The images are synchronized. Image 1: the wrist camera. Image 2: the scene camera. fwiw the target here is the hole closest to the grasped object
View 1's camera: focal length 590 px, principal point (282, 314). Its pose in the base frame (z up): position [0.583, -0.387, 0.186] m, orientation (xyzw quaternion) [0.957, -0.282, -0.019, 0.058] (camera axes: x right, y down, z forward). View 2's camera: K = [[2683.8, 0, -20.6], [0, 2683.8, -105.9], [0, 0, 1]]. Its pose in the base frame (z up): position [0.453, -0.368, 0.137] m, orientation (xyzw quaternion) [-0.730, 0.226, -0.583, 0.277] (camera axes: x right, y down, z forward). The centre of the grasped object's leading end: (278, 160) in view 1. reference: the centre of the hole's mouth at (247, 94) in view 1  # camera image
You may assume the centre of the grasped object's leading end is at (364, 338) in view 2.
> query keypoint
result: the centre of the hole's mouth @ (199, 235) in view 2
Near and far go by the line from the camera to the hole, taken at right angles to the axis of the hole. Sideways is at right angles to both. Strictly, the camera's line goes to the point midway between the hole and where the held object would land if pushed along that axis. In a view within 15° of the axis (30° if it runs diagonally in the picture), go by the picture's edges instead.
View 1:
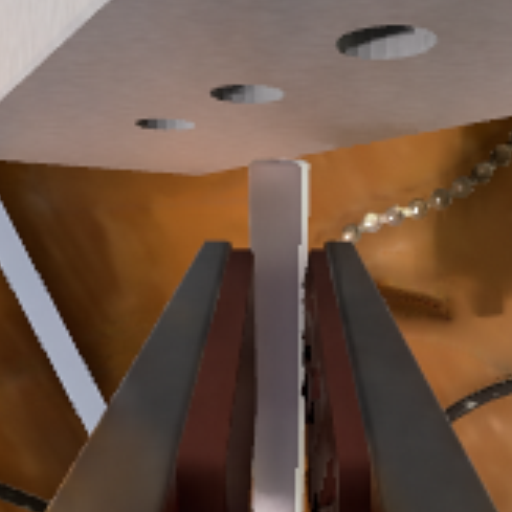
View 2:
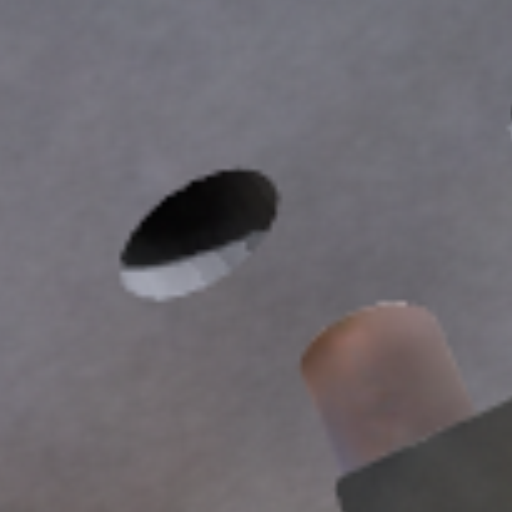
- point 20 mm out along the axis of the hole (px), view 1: (248, 257)
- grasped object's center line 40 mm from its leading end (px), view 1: (278, 451)
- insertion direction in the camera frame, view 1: [0.00, -0.99, -0.12]
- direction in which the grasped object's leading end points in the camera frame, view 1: [0.00, -0.95, -0.32]
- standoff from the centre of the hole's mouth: 8 mm
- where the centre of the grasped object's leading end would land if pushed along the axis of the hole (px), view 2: (280, 219)
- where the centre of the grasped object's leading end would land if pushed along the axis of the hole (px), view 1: (278, 88)
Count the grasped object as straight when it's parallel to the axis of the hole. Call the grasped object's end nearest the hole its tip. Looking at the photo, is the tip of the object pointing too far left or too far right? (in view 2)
It's pointing too far right.
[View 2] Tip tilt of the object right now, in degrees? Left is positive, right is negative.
-12°
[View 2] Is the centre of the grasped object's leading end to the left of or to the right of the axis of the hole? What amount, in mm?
right, 4 mm
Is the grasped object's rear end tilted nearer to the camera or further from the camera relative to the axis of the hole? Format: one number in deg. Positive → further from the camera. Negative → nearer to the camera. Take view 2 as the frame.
2
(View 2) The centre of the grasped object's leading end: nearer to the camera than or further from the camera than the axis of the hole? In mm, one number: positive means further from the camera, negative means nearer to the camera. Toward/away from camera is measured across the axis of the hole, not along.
3
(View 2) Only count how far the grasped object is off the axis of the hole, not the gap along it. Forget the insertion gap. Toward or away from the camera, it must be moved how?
Toward the camera
